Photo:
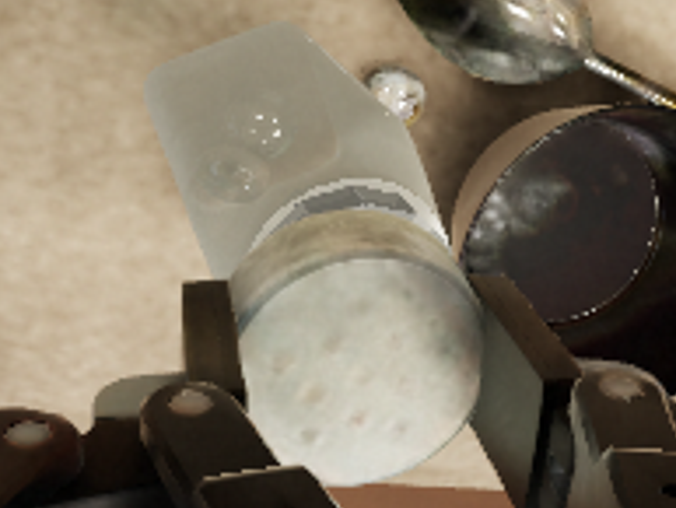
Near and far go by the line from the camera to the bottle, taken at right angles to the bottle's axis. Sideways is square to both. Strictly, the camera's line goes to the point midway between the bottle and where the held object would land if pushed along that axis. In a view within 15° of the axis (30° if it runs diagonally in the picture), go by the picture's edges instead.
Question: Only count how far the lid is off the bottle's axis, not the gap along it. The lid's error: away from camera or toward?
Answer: Toward the camera.

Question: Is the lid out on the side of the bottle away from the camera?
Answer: No

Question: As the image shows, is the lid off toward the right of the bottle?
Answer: No

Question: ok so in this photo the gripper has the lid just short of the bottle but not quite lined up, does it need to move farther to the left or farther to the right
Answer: farther to the right

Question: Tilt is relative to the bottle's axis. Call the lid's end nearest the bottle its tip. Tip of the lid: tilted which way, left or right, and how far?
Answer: 5° to the right

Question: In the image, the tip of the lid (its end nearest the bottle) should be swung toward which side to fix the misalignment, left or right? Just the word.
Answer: left

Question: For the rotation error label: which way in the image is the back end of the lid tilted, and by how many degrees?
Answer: Left, 5°
